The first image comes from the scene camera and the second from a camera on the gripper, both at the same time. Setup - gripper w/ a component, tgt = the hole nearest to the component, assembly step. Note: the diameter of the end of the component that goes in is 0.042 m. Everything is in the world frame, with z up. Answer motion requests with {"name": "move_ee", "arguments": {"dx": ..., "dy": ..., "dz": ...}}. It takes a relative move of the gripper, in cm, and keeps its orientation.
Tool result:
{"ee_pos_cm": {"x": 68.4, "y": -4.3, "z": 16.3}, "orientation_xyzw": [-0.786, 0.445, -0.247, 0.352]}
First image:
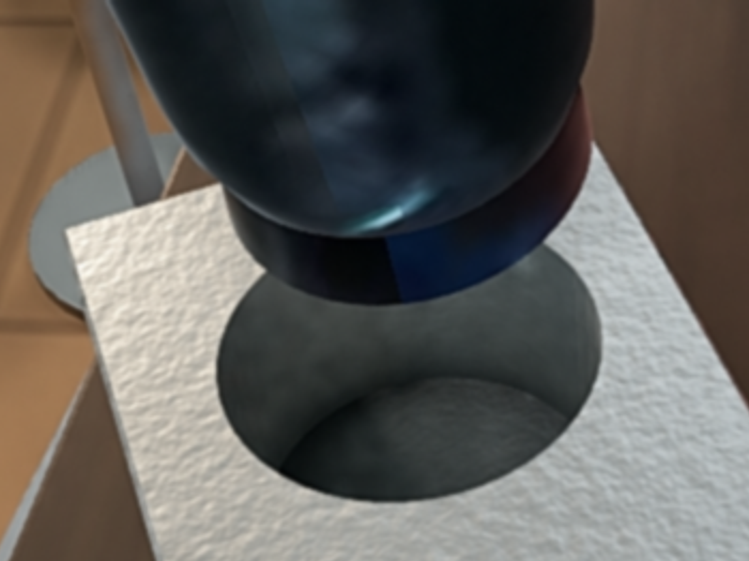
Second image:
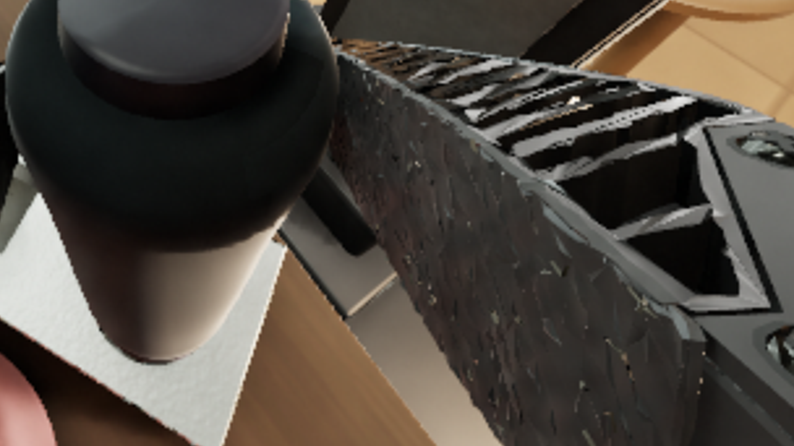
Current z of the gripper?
16.3 cm
